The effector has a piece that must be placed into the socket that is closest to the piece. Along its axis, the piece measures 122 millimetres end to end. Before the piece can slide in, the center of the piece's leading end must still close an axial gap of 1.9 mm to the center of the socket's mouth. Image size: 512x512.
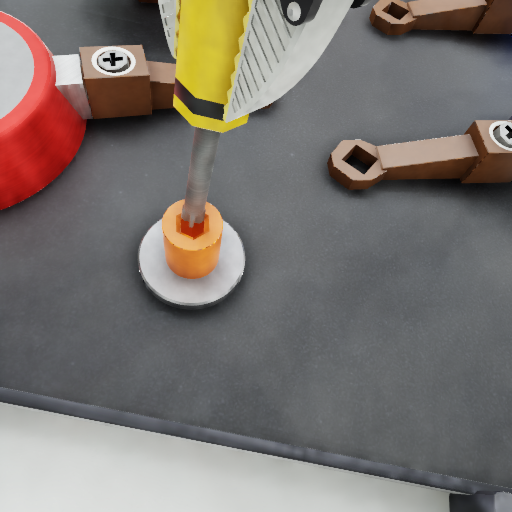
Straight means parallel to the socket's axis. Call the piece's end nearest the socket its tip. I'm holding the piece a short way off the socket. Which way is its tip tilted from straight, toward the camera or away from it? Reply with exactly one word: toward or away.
toward
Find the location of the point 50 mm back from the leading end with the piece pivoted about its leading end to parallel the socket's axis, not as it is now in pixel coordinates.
(192, 146)
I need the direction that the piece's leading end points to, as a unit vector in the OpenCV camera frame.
[-0.23, 0.51, 0.83]
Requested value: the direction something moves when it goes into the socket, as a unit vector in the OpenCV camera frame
[-0.14, 0.45, 0.88]
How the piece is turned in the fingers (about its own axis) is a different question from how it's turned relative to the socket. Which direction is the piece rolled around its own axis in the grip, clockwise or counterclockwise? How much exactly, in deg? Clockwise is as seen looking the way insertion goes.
clockwise, 1.0°
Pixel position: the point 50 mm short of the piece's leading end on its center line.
(206, 139)
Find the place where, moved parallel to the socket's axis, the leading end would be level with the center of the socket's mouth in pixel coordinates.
(192, 223)
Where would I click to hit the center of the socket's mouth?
(192, 223)
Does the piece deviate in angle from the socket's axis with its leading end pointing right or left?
left
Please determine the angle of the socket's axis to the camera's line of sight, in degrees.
31.1°
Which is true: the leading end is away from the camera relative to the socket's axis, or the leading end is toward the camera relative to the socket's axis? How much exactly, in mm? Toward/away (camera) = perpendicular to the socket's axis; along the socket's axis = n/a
0 mm
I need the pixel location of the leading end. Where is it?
(192, 220)
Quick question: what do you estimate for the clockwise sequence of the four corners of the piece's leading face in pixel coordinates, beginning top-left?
(180, 218), (193, 211), (203, 223), (190, 230)
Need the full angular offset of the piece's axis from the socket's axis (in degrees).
7.1°
